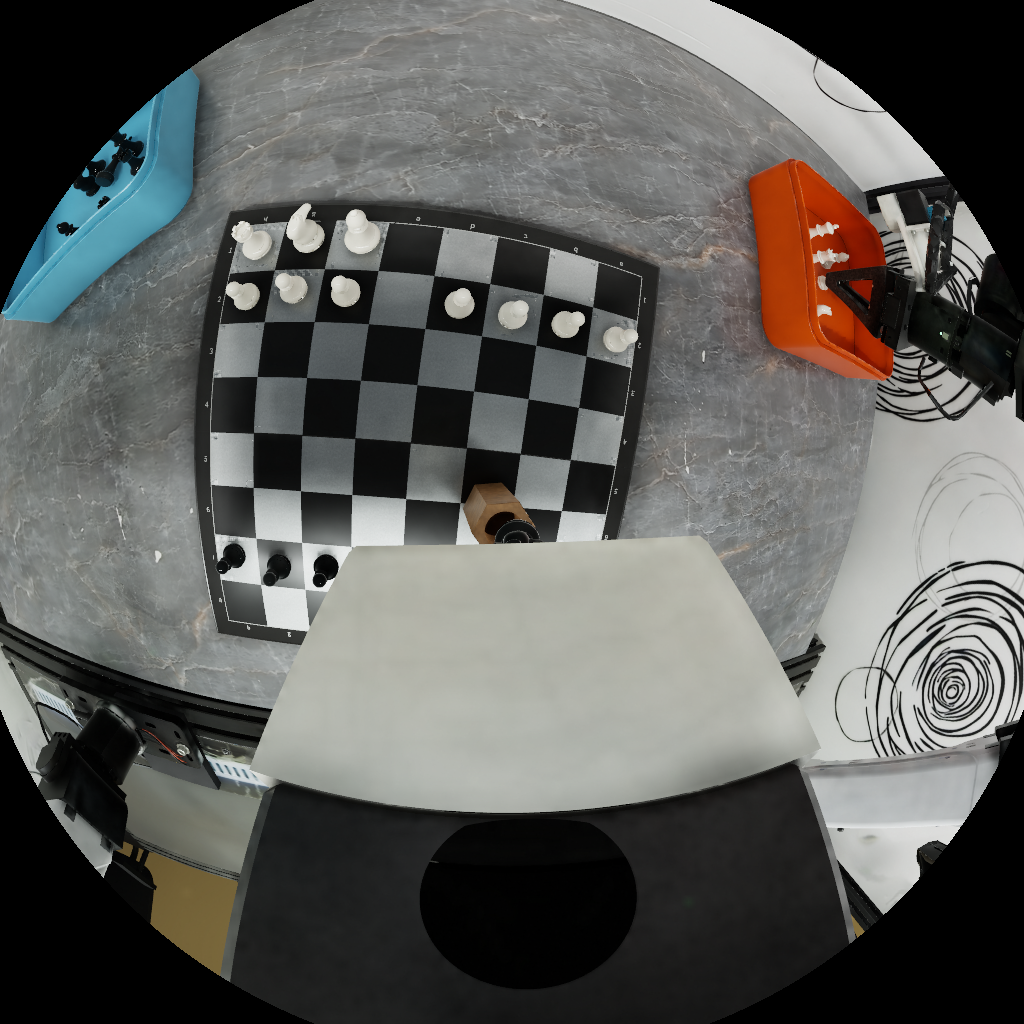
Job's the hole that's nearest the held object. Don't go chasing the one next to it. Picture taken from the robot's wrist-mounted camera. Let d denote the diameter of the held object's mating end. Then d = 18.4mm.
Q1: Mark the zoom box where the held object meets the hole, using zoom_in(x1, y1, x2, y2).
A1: zoom_in(460, 480, 570, 590)
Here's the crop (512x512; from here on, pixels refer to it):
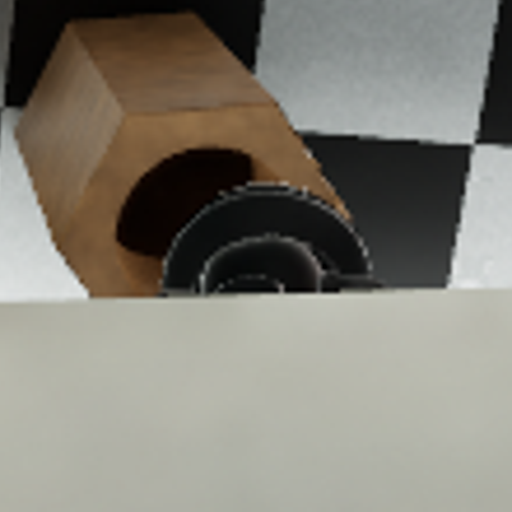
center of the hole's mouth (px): [206, 235]
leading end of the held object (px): [266, 270]
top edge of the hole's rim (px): [205, 146]
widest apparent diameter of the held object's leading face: 199 px
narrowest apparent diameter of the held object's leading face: 178 px
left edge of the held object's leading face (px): [166, 268]
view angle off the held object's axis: 26°
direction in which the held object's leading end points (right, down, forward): [-0.01, -0.37, 0.93]
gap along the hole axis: 25.6 mm
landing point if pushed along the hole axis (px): [207, 183]
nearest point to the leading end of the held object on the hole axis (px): [264, 328]
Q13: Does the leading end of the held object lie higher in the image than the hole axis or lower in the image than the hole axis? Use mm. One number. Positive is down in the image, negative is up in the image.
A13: -5.6
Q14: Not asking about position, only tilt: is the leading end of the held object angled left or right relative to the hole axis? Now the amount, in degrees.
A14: right, 12°
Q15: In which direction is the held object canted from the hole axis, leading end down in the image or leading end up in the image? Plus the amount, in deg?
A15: up, 5°
